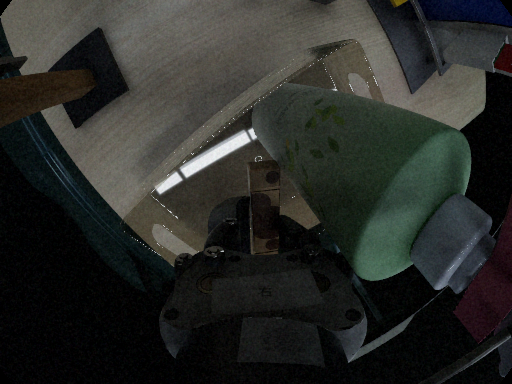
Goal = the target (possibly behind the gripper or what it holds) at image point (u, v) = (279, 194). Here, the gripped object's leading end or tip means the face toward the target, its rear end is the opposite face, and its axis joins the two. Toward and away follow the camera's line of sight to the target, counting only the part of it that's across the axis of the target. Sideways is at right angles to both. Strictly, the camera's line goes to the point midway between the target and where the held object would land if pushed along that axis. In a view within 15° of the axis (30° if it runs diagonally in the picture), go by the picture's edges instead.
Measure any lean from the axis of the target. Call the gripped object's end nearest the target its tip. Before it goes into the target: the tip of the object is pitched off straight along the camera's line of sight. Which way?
Away from the lens
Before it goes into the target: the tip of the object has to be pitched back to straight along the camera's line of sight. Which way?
Toward the lens
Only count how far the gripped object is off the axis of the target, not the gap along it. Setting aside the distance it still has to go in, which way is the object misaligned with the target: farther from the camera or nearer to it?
Farther
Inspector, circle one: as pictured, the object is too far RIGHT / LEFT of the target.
Left
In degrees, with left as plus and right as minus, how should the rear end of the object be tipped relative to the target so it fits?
-3°
